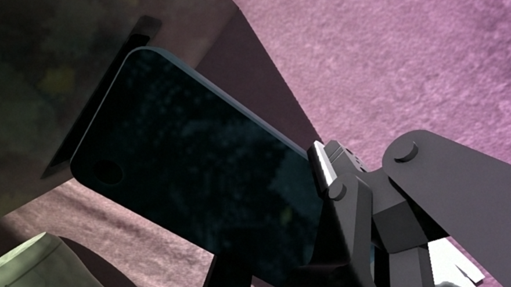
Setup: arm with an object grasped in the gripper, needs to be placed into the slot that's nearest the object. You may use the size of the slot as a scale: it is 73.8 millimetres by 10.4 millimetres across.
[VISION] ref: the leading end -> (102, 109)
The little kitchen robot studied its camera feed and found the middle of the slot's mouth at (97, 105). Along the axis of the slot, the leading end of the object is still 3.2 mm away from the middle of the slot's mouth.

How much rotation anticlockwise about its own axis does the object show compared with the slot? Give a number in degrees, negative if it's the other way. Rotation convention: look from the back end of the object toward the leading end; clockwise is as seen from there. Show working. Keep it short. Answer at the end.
Across its leading end, its midline runs from (73, 162) to (136, 46)
Matched to the slot, that would run from (75, 161) to (134, 46)
So it's rolled about 2° clockwise
Answer: -2
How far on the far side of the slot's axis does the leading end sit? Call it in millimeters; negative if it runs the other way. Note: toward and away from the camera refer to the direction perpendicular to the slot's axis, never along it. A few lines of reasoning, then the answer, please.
Leading end at (102, 109), slot at (97, 105)
Gap along the axis ≈ 3.2 mm
Pushed straight in, it lands at (95, 104)
Its miss has a component of 2.5 px nearer to the camera
Scale that way ≈ 1.21 px/mm
Offset = 2.5 / 1.21 = 2.1 mm
Answer: -2.1
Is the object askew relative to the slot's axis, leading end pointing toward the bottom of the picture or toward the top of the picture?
down
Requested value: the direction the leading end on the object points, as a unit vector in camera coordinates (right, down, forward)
[-0.79, -0.58, -0.20]
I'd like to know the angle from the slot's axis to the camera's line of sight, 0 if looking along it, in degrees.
66 deg
